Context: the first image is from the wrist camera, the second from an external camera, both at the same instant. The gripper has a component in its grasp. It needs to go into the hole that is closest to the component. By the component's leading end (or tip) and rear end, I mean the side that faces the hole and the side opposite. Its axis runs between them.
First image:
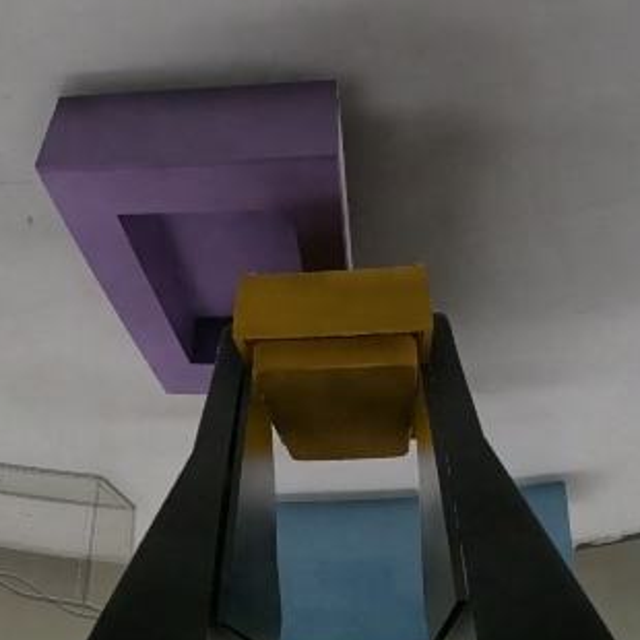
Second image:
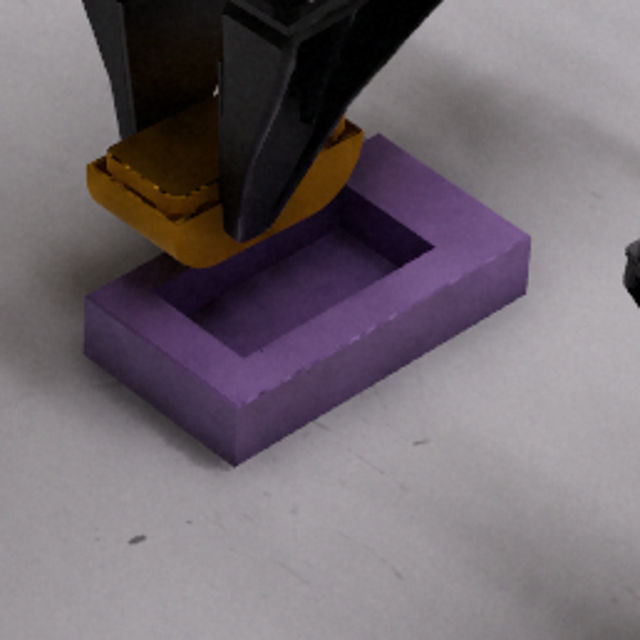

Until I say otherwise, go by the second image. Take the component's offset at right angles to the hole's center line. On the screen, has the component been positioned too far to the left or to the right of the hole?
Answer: It has been positioned too far to the left.
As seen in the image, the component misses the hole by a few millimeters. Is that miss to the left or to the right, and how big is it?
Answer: To the left, 18.6 mm
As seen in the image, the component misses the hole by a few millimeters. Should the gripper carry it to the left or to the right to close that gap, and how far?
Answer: To the right, 18.6 mm
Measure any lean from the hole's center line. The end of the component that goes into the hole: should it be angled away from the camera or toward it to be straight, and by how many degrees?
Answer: Away from the camera, 2°
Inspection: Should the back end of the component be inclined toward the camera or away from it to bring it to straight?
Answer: The back end should be inclined 2° toward the camera.
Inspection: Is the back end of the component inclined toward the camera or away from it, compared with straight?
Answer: The back end is inclined 2° away from the camera.
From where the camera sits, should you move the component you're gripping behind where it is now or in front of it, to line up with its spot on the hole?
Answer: In front
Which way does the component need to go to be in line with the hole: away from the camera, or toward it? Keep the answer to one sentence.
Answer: It needs to go toward the camera.
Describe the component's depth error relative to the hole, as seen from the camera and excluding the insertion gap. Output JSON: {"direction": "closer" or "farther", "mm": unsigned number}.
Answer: {"direction": "farther", "mm": 15.3}
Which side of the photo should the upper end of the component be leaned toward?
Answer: The left.
